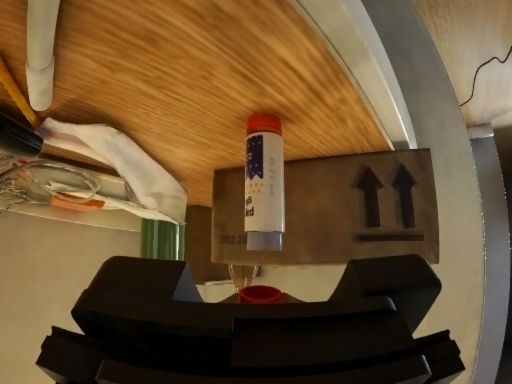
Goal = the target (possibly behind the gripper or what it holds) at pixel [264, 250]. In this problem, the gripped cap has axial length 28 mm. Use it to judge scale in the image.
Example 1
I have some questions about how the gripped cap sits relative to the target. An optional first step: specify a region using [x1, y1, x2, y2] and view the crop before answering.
[210, 220, 310, 320]
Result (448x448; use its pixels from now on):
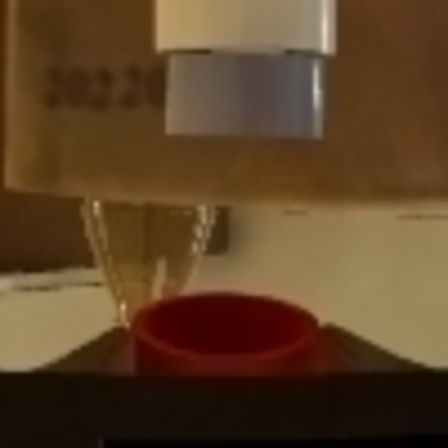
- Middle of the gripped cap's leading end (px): (225, 323)
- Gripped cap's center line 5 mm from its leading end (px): (224, 355)
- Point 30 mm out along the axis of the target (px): (240, 346)
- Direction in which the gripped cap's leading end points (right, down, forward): [0.02, -1.00, 0.02]
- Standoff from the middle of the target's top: 26.8 mm
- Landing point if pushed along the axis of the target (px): (229, 136)

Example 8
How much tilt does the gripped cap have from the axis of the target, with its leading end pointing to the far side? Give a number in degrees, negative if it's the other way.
-12

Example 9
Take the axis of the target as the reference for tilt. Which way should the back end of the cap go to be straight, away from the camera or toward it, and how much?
Toward the camera, 12 degrees.

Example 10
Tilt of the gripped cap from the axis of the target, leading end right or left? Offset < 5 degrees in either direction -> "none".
none
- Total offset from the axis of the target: 2.4 mm
